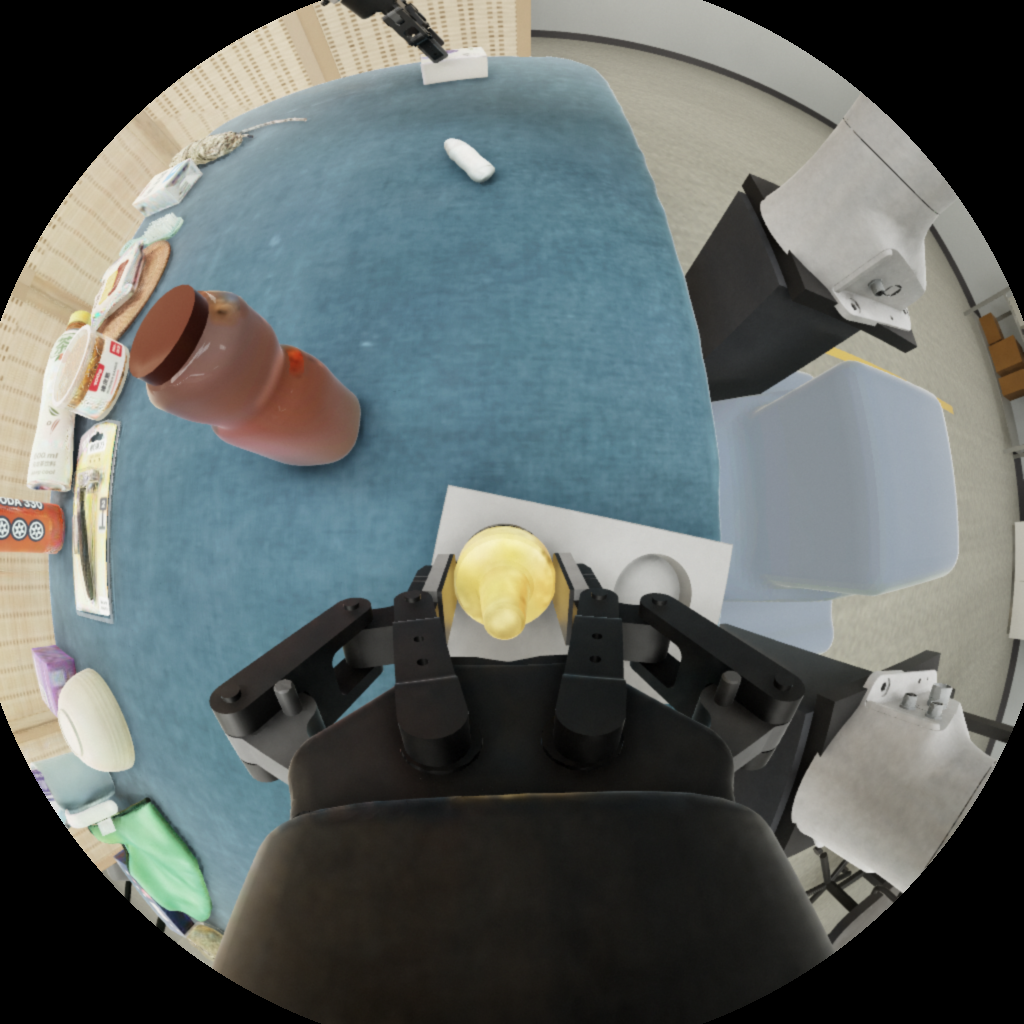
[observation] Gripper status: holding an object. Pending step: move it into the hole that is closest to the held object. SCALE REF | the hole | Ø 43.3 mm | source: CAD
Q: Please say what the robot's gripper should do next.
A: Tilt the object's tail end 15° toward the top of the picture, pivoting on its leading end. Then slide it straight in.
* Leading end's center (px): (504, 572)
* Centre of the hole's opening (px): (503, 570)
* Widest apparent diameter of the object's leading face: 95 px
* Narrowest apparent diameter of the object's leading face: 90 px
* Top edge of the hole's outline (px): (503, 523)
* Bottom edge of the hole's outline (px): (504, 616)
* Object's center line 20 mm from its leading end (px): (504, 589)
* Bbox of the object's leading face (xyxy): [457, 525, 552, 615]
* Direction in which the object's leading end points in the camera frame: [-0.02, -0.18, 0.98]
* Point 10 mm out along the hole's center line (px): (503, 571)

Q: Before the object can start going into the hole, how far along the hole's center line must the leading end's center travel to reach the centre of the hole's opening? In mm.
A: Hard to tell from nearly end-on: probably 2 to 20 mm. A look from the side would help.
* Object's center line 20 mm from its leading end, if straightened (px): (503, 576)
